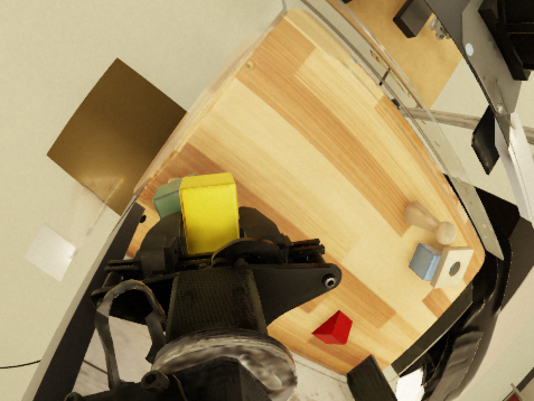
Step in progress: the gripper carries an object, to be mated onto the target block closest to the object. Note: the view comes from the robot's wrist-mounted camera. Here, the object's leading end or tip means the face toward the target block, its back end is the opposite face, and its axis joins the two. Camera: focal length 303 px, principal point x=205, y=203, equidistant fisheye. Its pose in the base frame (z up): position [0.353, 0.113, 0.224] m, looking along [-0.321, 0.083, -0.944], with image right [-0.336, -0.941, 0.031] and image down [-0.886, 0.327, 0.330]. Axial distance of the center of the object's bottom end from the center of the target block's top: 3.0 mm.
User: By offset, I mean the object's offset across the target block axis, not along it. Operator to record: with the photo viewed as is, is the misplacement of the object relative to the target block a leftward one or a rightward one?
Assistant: Rightward
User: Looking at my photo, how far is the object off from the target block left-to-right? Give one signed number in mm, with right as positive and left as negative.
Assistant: +17.8 mm
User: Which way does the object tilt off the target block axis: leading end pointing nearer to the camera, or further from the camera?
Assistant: further
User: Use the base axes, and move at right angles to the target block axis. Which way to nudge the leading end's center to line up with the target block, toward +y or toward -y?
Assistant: +y
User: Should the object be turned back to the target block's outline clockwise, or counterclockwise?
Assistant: counterclockwise
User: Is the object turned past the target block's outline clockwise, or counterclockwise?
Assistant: clockwise
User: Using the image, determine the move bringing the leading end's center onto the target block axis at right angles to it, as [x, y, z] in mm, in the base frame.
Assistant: [11.2, 15.0, 0.0]
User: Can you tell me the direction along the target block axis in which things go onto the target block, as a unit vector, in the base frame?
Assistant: [0.00, 0.00, -1.00]
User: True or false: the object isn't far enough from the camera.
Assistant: False
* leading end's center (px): x=212, y=223
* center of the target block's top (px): x=182, y=214
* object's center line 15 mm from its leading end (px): x=213, y=233
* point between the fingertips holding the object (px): x=212, y=225
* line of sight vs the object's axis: 20 deg
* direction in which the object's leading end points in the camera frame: [0.00, -0.28, 0.96]
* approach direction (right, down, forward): [-0.03, -0.33, 0.94]
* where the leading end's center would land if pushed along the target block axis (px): x=212, y=222
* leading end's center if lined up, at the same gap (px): x=182, y=215
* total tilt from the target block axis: 4 deg
